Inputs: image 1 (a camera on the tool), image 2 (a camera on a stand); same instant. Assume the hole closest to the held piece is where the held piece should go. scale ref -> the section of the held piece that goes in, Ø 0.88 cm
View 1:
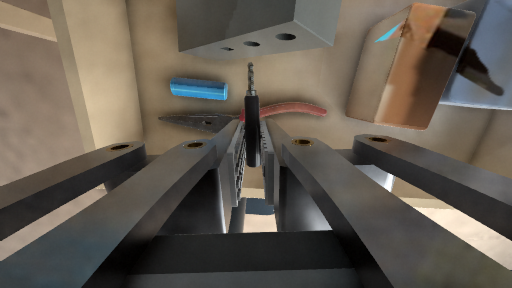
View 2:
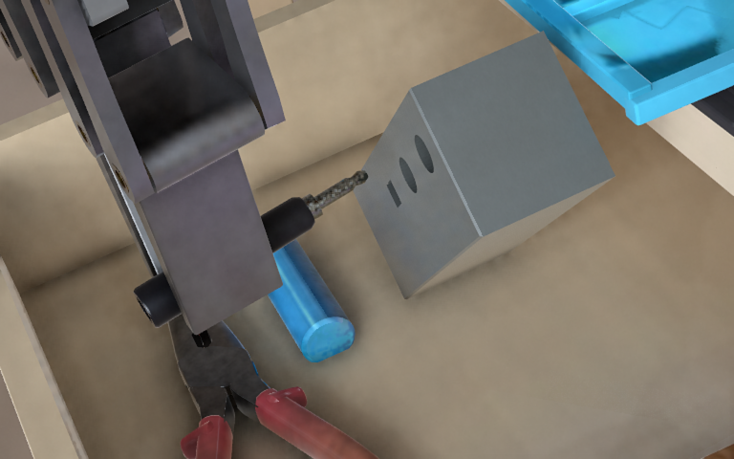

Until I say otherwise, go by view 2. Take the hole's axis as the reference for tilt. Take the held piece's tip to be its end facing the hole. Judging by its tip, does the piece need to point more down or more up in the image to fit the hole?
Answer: down
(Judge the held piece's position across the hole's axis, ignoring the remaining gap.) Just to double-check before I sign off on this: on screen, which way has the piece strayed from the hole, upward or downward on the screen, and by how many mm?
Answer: Upward, 4 mm
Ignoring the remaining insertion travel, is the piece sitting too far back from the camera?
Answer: No.
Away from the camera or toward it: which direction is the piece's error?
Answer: Toward the camera.
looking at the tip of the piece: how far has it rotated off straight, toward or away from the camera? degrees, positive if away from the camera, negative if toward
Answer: +2°
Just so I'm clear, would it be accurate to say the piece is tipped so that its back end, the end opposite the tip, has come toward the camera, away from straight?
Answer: Yes
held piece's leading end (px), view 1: [250, 62]
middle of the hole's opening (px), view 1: [251, 44]
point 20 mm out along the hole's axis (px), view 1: [249, 82]
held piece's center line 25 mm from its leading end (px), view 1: [251, 109]
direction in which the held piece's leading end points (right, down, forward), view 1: [-0.03, -0.93, -0.37]
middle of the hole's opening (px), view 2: [408, 175]
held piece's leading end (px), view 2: [366, 173]
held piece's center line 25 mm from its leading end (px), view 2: [278, 227]
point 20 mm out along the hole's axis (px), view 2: [333, 208]
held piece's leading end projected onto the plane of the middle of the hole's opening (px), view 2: [403, 157]
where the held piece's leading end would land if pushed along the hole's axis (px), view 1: [251, 40]
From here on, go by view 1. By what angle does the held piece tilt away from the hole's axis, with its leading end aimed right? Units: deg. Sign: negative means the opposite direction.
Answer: -6
